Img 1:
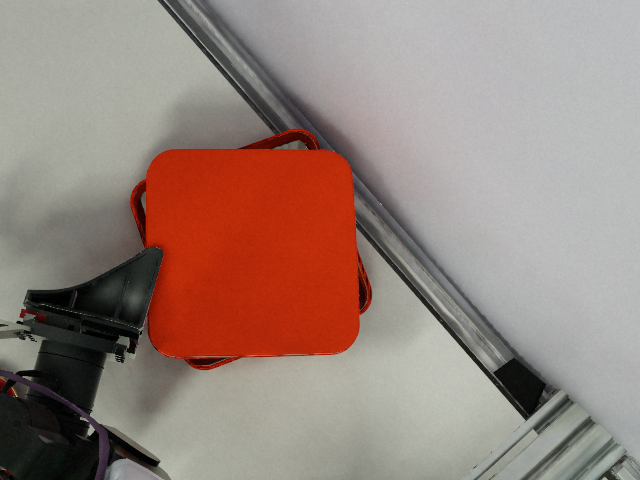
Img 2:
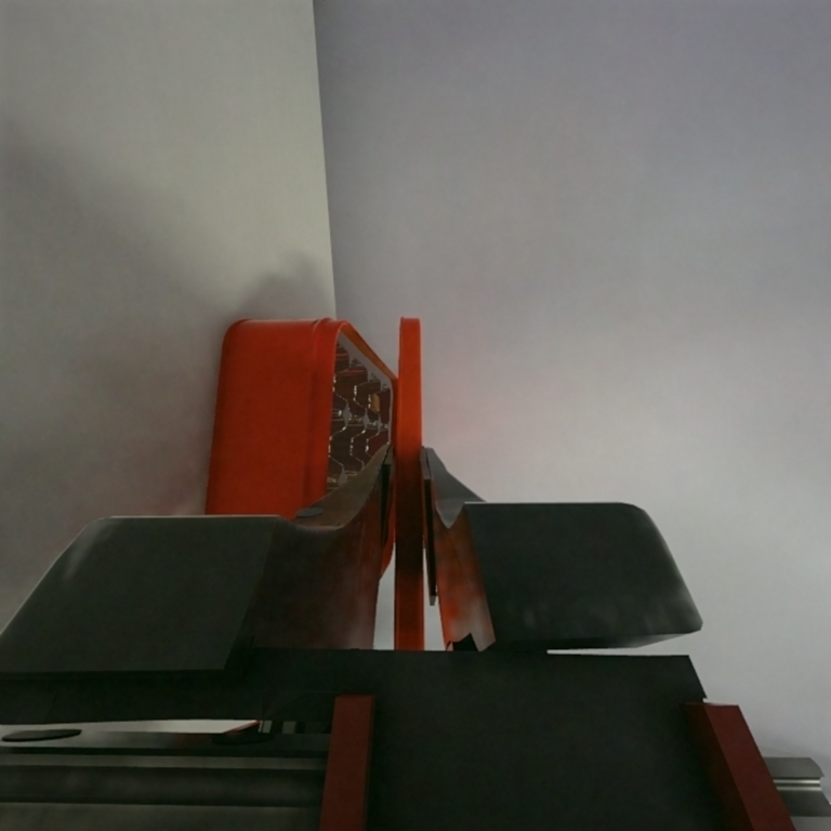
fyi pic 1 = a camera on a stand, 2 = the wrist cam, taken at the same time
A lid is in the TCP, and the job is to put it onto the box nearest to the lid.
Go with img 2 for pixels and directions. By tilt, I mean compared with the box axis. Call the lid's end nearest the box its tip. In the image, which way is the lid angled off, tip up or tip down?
Tip down
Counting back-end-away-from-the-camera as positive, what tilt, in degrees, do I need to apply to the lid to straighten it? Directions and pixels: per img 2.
-7 degrees
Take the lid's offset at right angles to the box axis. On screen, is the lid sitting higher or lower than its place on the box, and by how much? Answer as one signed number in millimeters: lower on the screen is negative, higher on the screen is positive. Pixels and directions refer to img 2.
-7.6 mm
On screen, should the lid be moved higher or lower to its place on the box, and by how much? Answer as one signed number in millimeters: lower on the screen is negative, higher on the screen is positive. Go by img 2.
+7.6 mm
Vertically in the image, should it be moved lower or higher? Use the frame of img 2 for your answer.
Higher
